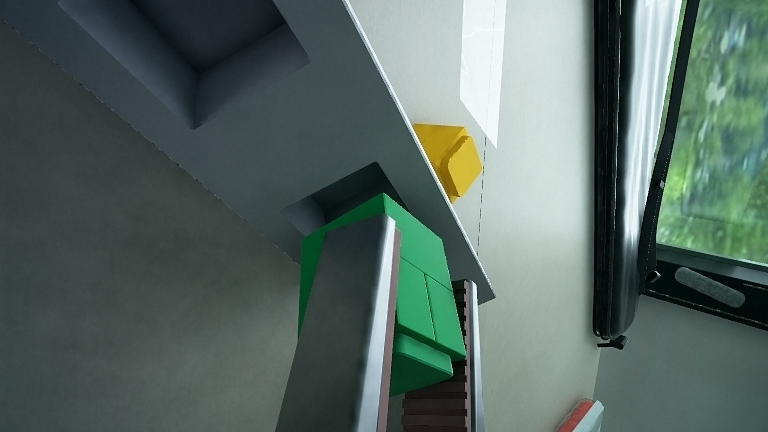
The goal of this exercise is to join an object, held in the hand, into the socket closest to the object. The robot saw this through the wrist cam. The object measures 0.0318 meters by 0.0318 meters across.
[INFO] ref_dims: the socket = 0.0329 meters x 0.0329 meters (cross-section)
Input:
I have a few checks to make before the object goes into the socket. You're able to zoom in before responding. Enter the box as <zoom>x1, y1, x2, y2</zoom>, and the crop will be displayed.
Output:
<zoom>230, 90, 490, 350</zoom>
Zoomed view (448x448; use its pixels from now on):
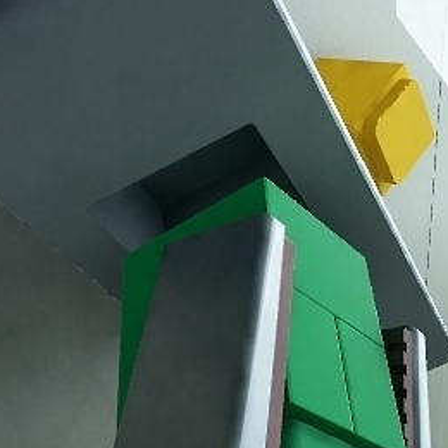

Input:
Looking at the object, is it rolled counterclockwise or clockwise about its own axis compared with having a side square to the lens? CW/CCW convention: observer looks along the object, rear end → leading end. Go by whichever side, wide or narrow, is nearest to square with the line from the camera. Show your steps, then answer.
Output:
Across its leading end, its midline runs from (182, 291) to (319, 220)
Square to the camera, that would run from (160, 265) to (333, 249)
So it's rolled about 35° counterclockwise
So: Counterclockwise

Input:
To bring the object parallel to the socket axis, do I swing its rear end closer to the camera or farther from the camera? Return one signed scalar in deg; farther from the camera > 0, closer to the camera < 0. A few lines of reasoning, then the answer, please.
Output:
Leading end at (247, 257)
10 mm back along its center line: (251, 304)
If it were straight, that would be at (259, 301)
The difference has a component of 1.5 px farther from the camera
At about 3.3 px/mm, that's 1.5 / 3.3 = 0.5 mm
Its rear end leans asin(0.5 / 10) = 3° that way, so its leading end points closer to the camera
So: -3

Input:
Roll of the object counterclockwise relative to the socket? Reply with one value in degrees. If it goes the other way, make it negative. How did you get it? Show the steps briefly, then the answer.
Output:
Across its leading end, its midline runs from (182, 291) to (319, 220)
Matched to the socket, that would run from (170, 283) to (328, 230)
So it's rolled about 14° counterclockwise
So: +14

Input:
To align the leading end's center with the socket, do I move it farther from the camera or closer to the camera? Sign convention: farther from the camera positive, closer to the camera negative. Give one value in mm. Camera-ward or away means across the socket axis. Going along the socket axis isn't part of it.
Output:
-4.2

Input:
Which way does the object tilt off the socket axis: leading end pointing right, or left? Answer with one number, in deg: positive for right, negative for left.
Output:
+9

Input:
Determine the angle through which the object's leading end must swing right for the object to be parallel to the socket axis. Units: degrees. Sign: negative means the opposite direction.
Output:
-9

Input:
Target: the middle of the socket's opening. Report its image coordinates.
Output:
(210, 219)

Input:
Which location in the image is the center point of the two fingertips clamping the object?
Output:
(303, 302)

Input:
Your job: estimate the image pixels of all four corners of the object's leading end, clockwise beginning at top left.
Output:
(121, 256), (263, 174), (366, 258), (234, 321)

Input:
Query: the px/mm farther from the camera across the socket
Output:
3.6

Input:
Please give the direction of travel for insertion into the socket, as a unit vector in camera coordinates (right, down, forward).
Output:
[-0.23, -0.72, 0.66]

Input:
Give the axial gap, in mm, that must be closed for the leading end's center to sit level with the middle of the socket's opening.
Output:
7.6 mm

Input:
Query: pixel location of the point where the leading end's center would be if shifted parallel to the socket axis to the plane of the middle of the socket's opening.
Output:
(238, 227)
